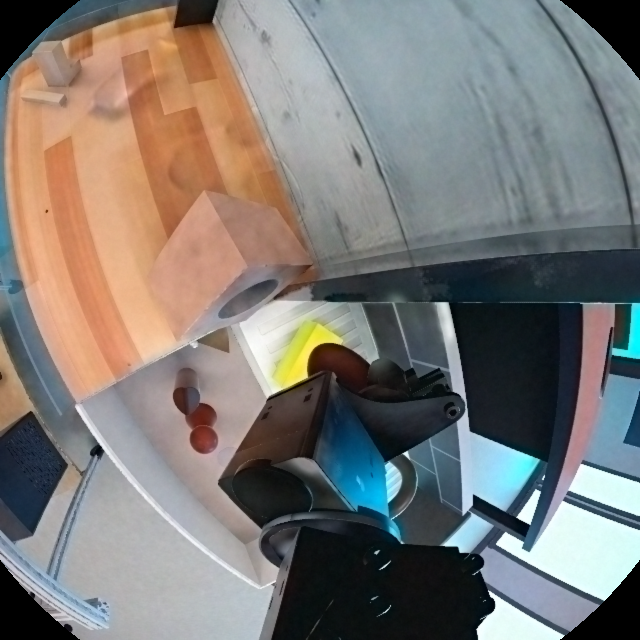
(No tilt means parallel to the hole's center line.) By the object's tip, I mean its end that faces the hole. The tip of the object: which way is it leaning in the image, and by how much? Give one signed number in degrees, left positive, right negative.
4°
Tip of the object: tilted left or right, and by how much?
Left by 4°
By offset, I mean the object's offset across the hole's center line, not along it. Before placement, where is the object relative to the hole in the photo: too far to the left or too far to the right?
It's too far to the right.
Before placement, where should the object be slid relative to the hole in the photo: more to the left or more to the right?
It should be slid more to the left.
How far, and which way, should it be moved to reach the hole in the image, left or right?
18.7 mm left
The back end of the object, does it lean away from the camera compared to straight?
Yes
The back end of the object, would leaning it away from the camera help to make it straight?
No
